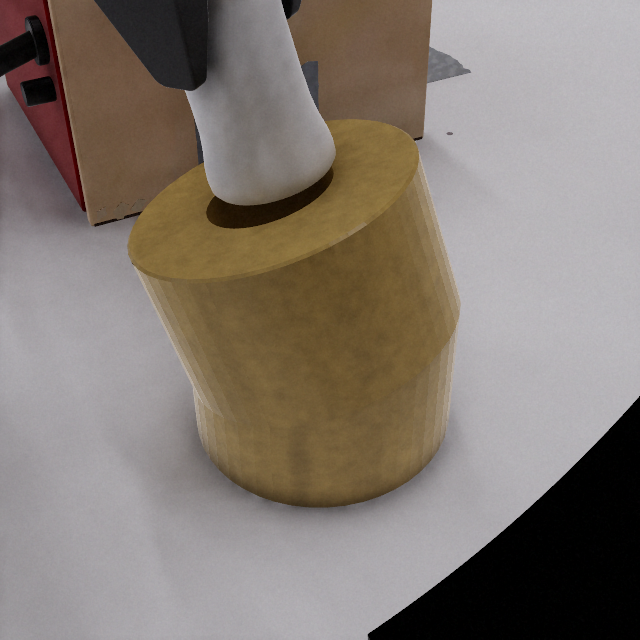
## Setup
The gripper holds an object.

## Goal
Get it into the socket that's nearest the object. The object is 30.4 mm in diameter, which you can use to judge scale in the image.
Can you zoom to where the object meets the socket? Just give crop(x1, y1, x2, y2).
crop(150, 0, 520, 370)
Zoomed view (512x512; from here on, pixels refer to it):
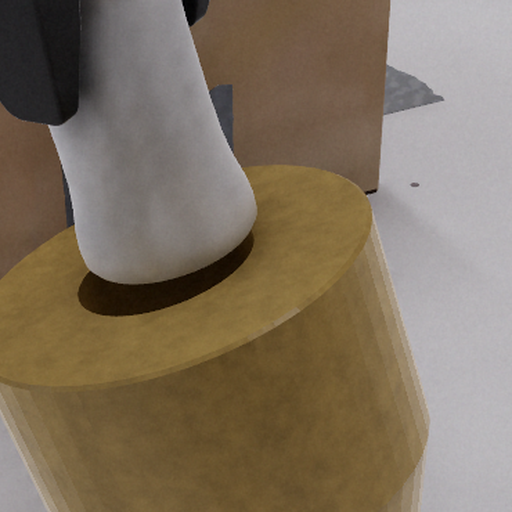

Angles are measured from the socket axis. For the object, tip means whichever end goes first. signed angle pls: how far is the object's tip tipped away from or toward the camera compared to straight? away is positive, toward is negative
+3°

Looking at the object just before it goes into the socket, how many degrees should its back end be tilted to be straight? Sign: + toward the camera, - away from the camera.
-3°

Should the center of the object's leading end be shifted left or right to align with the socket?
Left

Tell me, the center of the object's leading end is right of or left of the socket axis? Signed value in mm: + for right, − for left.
3

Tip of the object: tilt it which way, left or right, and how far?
2° to the right

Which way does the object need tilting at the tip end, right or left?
Right

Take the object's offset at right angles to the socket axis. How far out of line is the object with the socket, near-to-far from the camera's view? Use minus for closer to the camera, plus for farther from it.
+4 mm

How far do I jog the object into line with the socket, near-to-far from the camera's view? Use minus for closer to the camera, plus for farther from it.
-4 mm
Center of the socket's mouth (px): (165, 265)
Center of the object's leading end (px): (172, 238)
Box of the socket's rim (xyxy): [77, 218, 253, 316]
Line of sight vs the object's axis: 64°
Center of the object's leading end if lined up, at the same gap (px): (160, 252)
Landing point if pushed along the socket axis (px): (177, 251)
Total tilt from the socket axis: 4°
